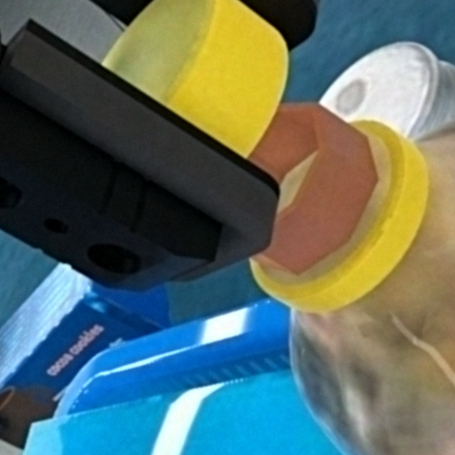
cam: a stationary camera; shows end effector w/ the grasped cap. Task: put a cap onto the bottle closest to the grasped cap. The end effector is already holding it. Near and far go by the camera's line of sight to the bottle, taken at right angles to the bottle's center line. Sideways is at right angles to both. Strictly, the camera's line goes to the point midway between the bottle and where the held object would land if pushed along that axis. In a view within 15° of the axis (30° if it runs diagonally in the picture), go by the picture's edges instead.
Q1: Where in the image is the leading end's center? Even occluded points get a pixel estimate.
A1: [212, 123]
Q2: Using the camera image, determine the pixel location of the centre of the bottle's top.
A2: [263, 171]
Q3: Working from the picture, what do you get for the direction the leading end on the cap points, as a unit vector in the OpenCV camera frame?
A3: [0.81, 0.48, 0.34]
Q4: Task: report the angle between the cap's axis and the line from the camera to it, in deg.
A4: 64.4°
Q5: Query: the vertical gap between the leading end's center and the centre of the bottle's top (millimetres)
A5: 12.0 mm
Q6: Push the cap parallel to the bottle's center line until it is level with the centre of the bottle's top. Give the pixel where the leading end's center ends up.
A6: [276, 165]
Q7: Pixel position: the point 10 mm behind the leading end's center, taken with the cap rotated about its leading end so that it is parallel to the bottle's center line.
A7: [154, 86]
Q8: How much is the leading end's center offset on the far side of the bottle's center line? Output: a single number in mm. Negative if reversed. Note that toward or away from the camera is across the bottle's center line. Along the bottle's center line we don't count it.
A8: -2.0
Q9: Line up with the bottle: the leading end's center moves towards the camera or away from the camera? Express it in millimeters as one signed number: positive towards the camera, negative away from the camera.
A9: -2.0
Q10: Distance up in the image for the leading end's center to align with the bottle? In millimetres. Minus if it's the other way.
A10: -1.7
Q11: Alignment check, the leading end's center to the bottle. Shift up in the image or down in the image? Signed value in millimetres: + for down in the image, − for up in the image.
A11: +1.7
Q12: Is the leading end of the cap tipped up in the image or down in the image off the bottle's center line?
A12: Down
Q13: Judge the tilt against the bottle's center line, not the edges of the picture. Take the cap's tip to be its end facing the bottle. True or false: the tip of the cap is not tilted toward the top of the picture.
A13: True
